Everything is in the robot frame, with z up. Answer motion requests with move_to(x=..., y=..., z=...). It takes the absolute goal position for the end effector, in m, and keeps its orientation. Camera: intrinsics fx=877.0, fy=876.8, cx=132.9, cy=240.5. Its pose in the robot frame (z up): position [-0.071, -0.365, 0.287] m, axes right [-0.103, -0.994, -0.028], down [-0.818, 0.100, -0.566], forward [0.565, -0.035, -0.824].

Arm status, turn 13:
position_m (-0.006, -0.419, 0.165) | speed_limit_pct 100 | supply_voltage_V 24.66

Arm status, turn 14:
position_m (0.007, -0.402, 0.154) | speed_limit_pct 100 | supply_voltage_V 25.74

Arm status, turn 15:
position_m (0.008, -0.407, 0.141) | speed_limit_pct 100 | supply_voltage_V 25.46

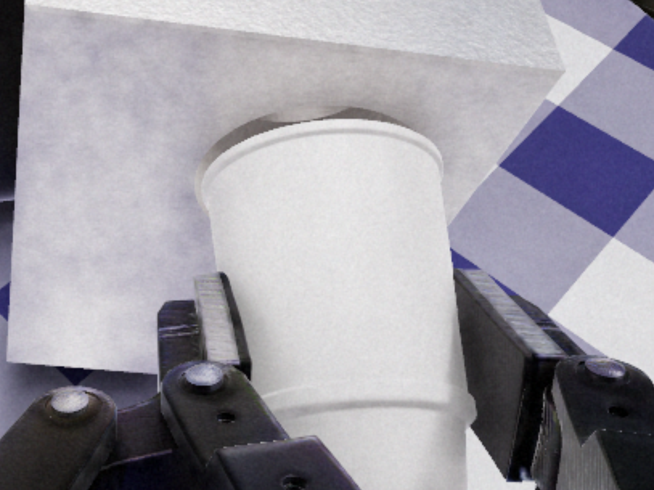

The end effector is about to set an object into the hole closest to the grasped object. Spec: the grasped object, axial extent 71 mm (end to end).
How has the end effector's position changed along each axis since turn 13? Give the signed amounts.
(0.014, 0.012, -0.024)
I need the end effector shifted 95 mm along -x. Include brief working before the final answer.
Now at (0.008, -0.407, 0.141)
Move by (-0.095, 0.000, 0.000)
x: 0.008 - 0.095 = -0.087
y: -0.407 + 0.000 = -0.407
z: 0.141 + 0.000 = 0.141
Final answer: move_to(x=-0.087, y=-0.407, z=0.141)
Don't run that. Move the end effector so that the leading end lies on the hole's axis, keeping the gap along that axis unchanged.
move_to(x=0.008, y=-0.407, z=0.133)
